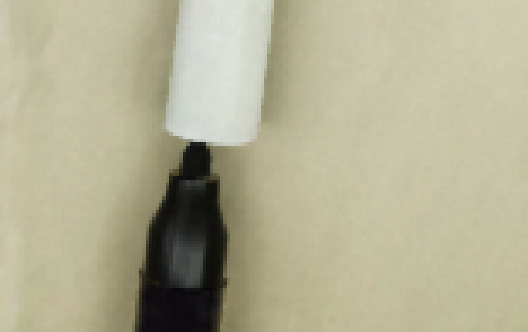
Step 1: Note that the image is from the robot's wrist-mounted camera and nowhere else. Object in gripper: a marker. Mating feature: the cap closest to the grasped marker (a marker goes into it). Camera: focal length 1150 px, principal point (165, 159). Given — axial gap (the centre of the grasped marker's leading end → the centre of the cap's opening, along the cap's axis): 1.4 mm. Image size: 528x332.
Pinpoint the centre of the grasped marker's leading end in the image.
(199, 135)

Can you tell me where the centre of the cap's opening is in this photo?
(210, 130)

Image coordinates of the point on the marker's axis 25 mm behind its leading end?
(182, 285)

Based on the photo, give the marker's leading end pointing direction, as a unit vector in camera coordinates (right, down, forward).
[0.10, -0.97, -0.22]

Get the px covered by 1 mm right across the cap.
6.4

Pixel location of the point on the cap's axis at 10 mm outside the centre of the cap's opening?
(203, 191)

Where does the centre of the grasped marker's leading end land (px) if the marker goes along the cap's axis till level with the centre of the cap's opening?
(200, 127)

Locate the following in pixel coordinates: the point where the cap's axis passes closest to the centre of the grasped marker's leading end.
(209, 139)

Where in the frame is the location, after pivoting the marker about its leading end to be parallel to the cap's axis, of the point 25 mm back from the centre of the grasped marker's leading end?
(180, 281)

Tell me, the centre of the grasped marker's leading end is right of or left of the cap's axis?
left

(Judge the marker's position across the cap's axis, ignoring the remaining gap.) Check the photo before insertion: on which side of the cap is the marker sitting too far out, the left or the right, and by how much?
The left, 2 mm

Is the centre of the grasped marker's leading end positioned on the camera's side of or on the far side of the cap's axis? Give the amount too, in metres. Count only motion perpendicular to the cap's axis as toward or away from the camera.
far side, 0.002 m

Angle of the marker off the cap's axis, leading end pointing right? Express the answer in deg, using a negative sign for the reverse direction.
-1

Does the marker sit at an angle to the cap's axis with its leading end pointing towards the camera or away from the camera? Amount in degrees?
away, 4°

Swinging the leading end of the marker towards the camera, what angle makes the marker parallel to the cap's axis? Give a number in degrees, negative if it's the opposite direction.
+4
